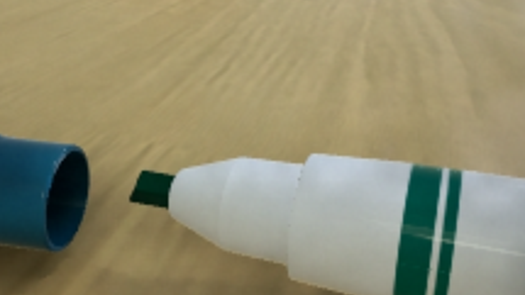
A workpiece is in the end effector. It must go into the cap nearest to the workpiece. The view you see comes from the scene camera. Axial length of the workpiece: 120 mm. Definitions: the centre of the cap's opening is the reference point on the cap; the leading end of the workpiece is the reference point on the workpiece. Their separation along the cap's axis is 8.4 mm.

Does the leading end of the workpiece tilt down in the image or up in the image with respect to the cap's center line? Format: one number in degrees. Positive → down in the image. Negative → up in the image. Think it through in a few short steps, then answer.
Leading end at [128, 187]
50 mm back along its center line: [515, 256]
If it were straight, that would be at [505, 233]
The difference has a component of 21.3 px down in the image
At about 8.29 px/mm, that's 21.3 / 8.29 = 2.6 mm
Its back end leans asin(2.6 / 50) = 3° that way, so its leading end points up in the image
=> -3
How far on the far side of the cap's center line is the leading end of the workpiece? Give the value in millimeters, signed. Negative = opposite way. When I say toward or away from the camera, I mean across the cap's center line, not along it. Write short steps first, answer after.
Leading end at [128, 187], cap at [68, 198]
Gap along the axis ≈ 8.4 mm
Pushed straight in, it lands at [68, 180]
Its miss has a component of 3.4 px towards the camera
Scale that way ≈ 2.99 px/mm
Offset = 3.4 / 2.99 = 1.1 mm
=> -1.1
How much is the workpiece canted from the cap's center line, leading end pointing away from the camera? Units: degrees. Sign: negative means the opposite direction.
9
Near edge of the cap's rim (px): [47, 196]
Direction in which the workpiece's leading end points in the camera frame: [-0.97, -0.13, 0.23]
